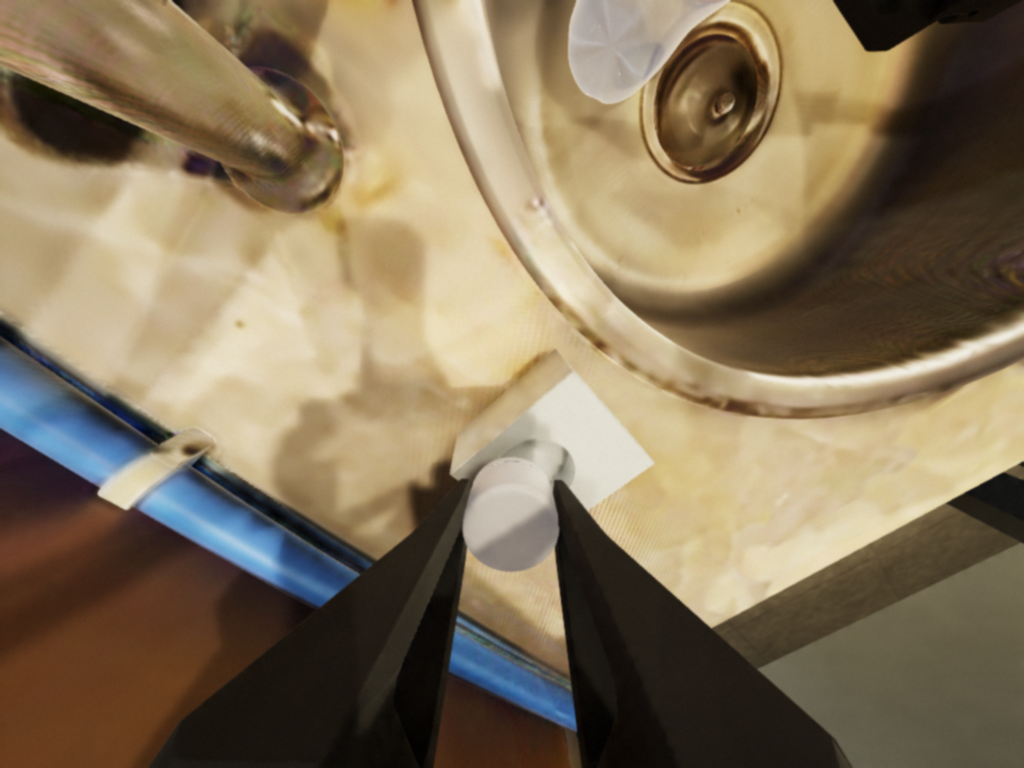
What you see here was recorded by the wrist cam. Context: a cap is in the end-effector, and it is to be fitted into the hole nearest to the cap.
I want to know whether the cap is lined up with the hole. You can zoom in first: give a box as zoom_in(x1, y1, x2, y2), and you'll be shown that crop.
zoom_in(440, 410, 650, 620)
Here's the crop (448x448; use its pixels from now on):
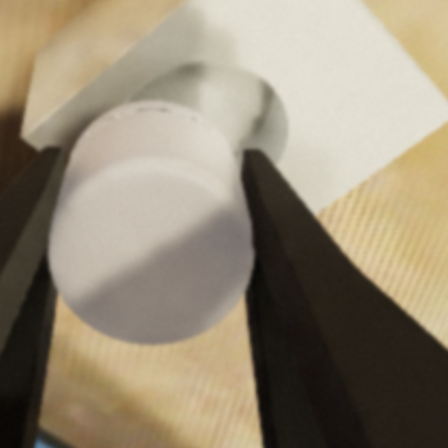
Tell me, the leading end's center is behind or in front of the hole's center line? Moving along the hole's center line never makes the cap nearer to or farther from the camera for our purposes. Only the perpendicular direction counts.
In front
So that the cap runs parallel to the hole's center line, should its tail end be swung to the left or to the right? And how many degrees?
Right, 2°
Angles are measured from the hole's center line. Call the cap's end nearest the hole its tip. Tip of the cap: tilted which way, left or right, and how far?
2° to the right
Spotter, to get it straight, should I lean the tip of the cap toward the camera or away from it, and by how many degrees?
Toward the camera, 12°
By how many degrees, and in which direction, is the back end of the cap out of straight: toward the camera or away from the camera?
12°, toward the camera
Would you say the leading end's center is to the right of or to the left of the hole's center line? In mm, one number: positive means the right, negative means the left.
-10.2
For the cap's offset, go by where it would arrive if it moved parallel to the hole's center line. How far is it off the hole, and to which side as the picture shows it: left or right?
10.2 mm to the left
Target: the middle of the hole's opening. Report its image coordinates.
[200, 137]
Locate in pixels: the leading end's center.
[152, 179]
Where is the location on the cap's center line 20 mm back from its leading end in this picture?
[151, 252]
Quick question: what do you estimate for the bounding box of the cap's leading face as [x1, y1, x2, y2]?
[67, 100, 236, 256]
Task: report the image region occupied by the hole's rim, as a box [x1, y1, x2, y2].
[112, 61, 288, 207]
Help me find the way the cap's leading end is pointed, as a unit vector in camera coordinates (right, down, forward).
[0.01, -0.17, 0.99]
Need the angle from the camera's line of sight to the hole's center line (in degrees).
39°
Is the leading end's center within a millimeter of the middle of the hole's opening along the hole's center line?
No
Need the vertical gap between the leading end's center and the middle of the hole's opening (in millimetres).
11.9 mm
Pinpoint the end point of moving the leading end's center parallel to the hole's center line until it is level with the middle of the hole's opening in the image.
[148, 137]
